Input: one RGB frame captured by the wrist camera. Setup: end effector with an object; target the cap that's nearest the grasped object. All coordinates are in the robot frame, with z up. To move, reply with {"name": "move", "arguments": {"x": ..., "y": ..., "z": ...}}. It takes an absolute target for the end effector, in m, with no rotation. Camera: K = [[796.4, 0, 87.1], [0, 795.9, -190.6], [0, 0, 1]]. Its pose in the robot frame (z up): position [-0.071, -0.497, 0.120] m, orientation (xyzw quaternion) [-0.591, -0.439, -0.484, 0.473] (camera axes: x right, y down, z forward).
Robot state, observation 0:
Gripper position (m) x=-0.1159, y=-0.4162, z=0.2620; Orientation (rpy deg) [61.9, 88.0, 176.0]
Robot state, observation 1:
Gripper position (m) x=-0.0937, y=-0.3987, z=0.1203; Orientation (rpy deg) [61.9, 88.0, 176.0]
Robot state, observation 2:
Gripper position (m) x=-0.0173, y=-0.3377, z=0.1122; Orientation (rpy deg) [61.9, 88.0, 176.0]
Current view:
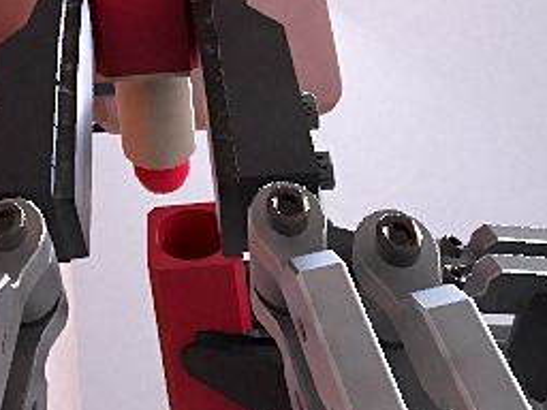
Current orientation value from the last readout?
[61.9, 88.0, 176.0]
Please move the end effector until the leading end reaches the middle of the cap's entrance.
{"name": "move", "arguments": {"x": 0.0015, "y": -0.3280, "z": 0.1164}}
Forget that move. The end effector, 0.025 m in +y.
{"name": "move", "arguments": {"x": -0.0173, "y": -0.3127, "z": 0.1122}}
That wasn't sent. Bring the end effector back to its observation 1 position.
{"name": "move", "arguments": {"x": -0.0937, "y": -0.3987, "z": 0.1203}}
